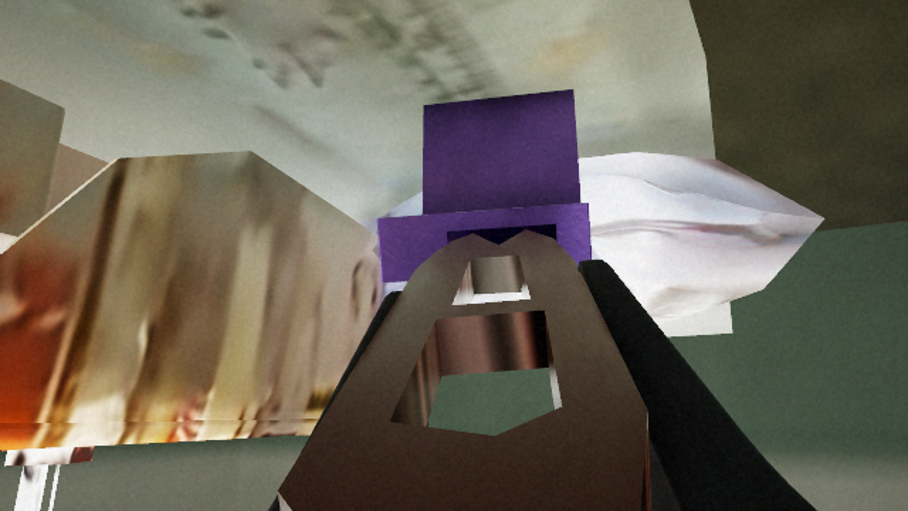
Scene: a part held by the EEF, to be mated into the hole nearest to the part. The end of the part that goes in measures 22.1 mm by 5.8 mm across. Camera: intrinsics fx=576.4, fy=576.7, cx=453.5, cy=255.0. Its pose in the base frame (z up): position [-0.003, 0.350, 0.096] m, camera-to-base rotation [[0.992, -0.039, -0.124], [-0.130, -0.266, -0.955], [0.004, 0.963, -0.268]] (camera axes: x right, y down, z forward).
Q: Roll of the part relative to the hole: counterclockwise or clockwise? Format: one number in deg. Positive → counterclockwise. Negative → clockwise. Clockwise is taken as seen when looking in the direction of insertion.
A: 0

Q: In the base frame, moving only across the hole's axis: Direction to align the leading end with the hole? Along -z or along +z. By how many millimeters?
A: 0 mm

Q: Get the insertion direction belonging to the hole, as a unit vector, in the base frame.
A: [0.06, -0.95, -0.32]

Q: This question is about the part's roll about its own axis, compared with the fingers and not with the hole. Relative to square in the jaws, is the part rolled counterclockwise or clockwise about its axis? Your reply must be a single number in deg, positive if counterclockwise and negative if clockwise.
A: +1

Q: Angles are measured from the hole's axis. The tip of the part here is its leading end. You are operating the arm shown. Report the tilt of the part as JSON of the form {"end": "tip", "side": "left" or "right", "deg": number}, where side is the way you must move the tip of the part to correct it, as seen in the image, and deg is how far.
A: {"end": "tip", "side": "right", "deg": 5}

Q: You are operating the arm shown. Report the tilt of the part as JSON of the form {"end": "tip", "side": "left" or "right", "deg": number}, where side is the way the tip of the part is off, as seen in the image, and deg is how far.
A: {"end": "tip", "side": "left", "deg": 5}

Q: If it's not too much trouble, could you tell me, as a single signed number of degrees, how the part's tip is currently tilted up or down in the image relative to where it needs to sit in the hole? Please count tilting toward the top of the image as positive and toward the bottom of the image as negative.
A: +6°

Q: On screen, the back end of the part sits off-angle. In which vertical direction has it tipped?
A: Down

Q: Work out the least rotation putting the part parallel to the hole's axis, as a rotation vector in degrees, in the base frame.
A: [-6, -2, 5]
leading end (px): (500, 244)
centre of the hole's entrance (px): (501, 245)
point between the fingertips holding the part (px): (496, 303)
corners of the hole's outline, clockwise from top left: (446, 231), (556, 223), (558, 259), (449, 265)
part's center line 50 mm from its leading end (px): (495, 301)
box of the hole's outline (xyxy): [446, 223, 558, 265]
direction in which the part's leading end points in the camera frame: [0.09, -0.16, 0.98]
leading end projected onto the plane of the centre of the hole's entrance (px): (501, 244)
